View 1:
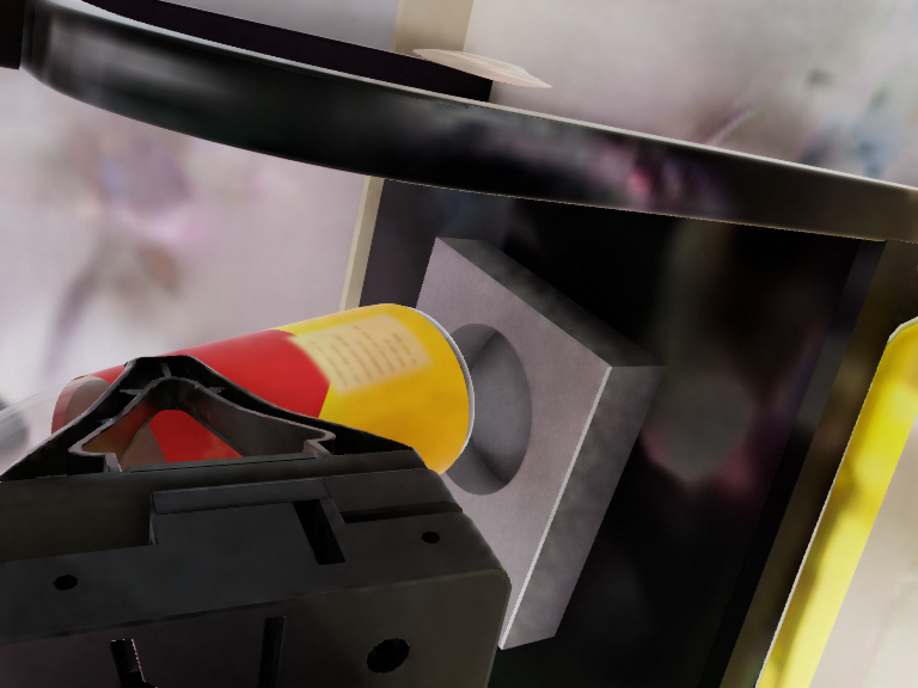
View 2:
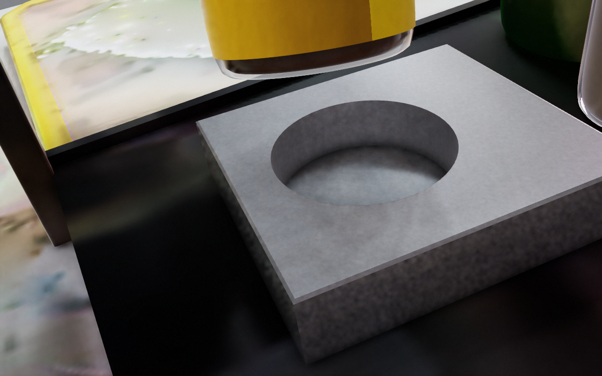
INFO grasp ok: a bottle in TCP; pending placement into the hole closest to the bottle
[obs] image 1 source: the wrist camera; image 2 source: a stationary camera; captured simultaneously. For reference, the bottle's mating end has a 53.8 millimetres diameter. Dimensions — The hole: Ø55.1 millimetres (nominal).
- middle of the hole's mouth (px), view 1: [475, 408]
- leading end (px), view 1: [411, 388]
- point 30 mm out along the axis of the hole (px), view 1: [396, 413]
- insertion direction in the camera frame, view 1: [0.80, 0.00, 0.60]
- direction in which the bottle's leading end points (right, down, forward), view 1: [0.64, -0.20, 0.74]
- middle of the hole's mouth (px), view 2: [362, 146]
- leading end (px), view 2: [315, 60]
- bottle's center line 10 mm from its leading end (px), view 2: [310, 21]
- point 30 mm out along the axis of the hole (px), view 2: [355, 51]
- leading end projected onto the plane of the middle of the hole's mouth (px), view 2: [327, 152]
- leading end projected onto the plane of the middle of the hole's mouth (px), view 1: [489, 385]
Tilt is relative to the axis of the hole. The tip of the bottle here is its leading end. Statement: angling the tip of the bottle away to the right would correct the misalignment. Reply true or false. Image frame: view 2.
false
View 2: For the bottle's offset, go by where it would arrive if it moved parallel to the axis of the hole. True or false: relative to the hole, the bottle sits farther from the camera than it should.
False
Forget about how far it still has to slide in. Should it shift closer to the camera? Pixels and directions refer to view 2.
No
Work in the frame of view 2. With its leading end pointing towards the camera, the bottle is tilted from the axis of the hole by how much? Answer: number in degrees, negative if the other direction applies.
17
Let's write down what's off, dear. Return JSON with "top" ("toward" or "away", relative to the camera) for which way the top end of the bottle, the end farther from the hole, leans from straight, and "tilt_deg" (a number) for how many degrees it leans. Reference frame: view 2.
{"top": "away", "tilt_deg": 17}
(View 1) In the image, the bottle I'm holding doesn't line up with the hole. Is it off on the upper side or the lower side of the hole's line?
upper
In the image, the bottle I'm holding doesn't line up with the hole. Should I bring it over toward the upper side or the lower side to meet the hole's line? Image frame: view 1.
lower
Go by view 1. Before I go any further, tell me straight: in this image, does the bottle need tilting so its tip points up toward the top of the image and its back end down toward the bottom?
No
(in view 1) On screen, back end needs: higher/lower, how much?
Higher, 13°
